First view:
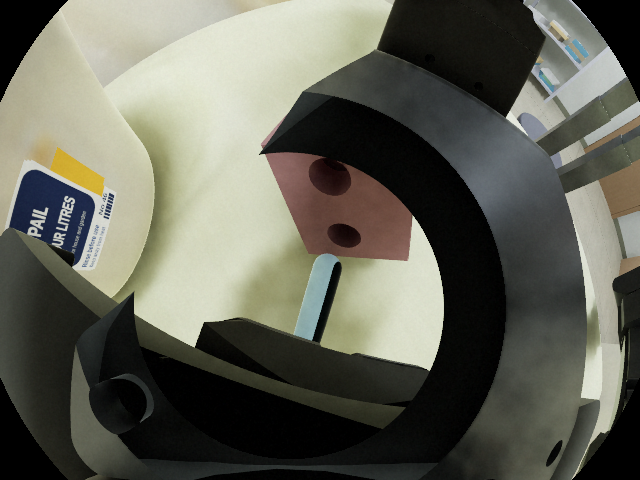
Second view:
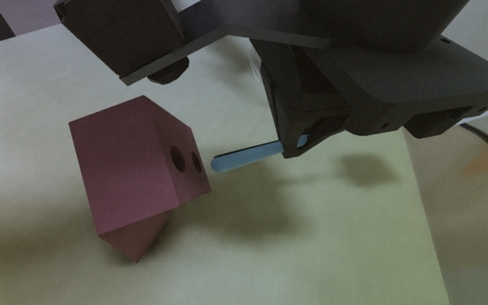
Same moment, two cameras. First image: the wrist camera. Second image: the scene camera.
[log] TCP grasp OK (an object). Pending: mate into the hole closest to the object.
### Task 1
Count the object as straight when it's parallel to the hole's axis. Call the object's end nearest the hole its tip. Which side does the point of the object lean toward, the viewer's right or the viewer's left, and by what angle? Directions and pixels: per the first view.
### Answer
The viewer's right, 2°

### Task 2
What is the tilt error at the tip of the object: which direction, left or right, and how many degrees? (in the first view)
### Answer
Right, 2°

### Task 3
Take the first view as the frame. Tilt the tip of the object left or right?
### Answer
Left

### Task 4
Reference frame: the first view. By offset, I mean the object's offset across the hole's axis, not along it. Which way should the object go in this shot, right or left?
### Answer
It should go right.

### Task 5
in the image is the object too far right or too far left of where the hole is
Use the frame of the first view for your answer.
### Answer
too far left

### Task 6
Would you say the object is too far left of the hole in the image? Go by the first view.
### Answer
Yes

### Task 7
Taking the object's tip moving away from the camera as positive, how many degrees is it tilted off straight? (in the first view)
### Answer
-8°

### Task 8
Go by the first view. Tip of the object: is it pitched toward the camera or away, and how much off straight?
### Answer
Toward, 8°

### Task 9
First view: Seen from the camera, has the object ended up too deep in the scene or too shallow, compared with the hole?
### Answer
Too deep
